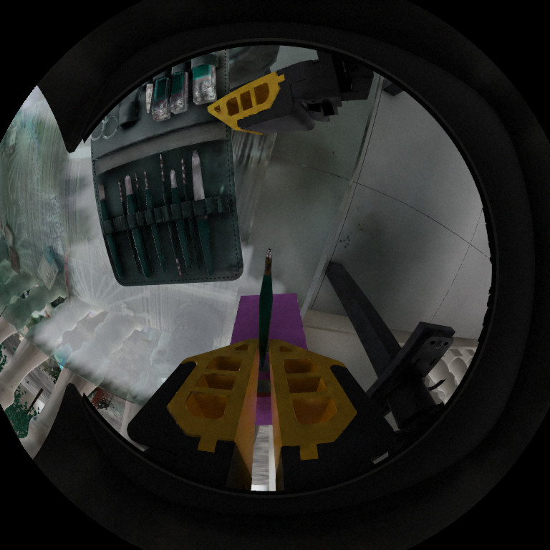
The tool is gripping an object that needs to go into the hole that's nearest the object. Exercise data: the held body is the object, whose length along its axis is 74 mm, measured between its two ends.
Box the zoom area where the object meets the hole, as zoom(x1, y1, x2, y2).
zoom(220, 300, 320, 400)
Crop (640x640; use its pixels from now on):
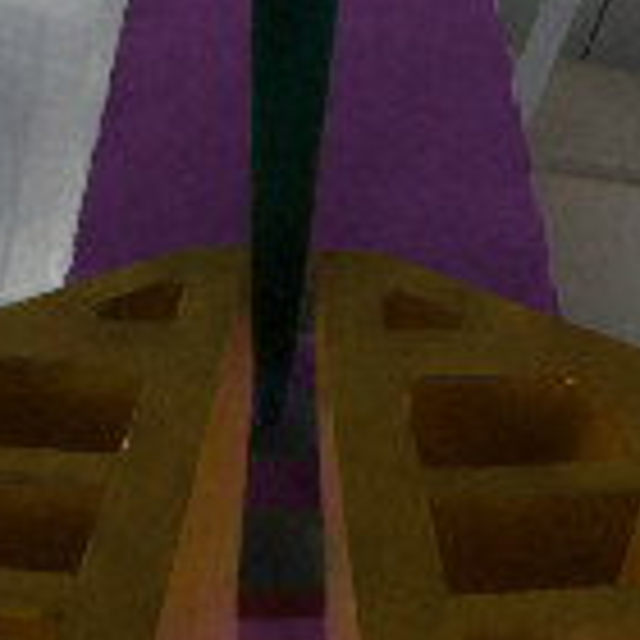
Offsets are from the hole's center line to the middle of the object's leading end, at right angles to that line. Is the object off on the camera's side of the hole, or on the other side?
the camera's side
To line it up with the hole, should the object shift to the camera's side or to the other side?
the other side
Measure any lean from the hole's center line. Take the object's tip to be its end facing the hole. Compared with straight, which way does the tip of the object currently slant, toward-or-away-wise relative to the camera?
Away from the camera
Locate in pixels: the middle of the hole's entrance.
x=274, y=421
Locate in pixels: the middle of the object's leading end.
x=269, y=422
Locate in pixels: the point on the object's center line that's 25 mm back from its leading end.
x=278, y=269
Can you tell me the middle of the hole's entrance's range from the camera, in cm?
12.1 cm
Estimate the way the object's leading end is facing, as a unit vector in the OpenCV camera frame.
[-0.08, 0.78, 0.63]
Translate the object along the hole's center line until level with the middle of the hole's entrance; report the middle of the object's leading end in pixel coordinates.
x=271, y=437
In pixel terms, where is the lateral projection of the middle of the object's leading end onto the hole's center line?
x=272, y=406
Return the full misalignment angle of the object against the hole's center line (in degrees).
15.1
